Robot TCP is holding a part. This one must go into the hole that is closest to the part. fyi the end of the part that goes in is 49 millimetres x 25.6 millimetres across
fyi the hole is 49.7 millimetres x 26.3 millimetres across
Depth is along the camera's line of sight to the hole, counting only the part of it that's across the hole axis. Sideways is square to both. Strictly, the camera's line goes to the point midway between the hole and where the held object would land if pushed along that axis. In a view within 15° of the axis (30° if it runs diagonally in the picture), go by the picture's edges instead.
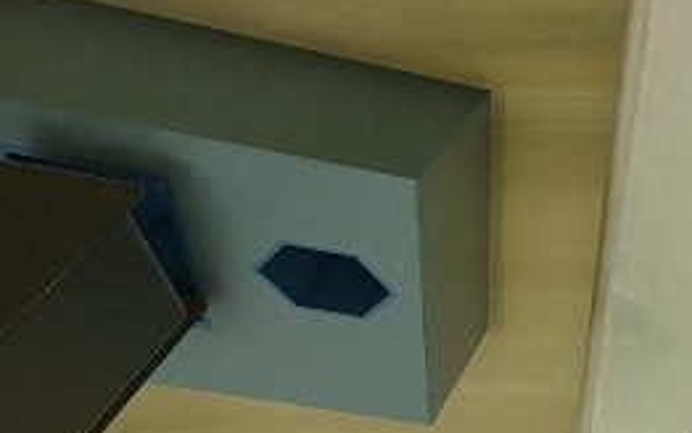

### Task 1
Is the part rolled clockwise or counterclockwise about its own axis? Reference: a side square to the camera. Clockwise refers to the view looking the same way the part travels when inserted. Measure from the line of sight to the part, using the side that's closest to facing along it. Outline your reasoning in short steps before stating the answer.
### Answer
Across its leading end, its midline runs from (42, 219) to (186, 244)
Square to the camera, that would run from (40, 203) to (184, 258)
So it's rolled about 32° counterclockwise
Answer: counterclockwise
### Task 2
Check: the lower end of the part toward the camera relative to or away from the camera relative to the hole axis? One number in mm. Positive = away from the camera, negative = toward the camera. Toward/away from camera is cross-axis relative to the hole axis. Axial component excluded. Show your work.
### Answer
Leading end at (115, 232), hole at (112, 244)
Gap along the axis ≈ 2.4 mm
Pushed straight in, it lands at (126, 222)
Its miss has a component of 28.7 px toward the camera
Scale that way ≈ 2.92 px/mm
Offset = 28.7 / 2.92 = 9.8 mm
Answer: -9.8
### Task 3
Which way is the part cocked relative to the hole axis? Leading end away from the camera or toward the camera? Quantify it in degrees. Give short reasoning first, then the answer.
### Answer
If it were straight, the part would be seen about 66° from end-on
It's seen about 71° from end-on
Its tail end leans 71 - 66 = 5° away from the camera, so its leading end points toward the camera
Answer: toward, 5°
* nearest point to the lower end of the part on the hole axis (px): (101, 254)
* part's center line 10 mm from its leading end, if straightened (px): (62, 278)
